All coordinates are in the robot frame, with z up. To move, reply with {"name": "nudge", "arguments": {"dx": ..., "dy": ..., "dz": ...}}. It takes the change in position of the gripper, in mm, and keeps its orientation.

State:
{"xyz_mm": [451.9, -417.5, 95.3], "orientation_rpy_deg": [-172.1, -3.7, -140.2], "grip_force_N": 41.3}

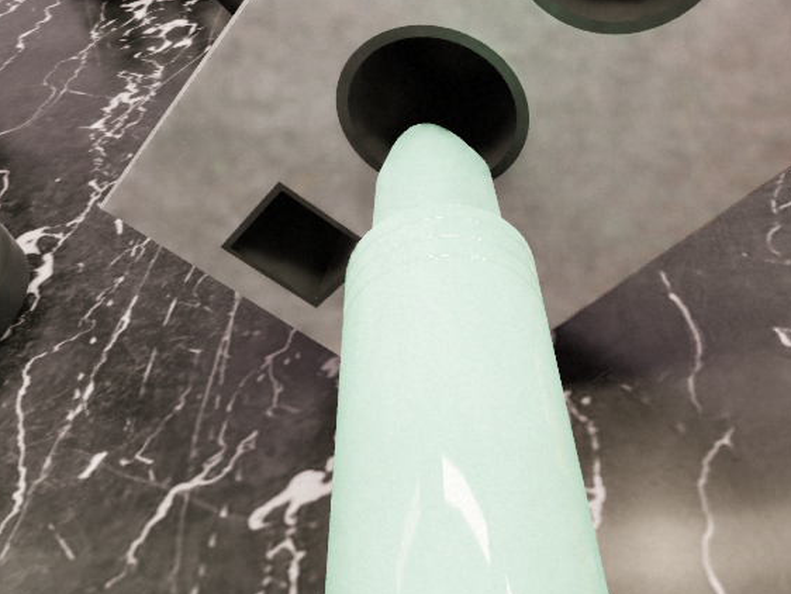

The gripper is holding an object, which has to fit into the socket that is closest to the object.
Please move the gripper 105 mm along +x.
{"name": "nudge", "arguments": {"dx": 105.0, "dy": 0.0, "dz": 0.0}}
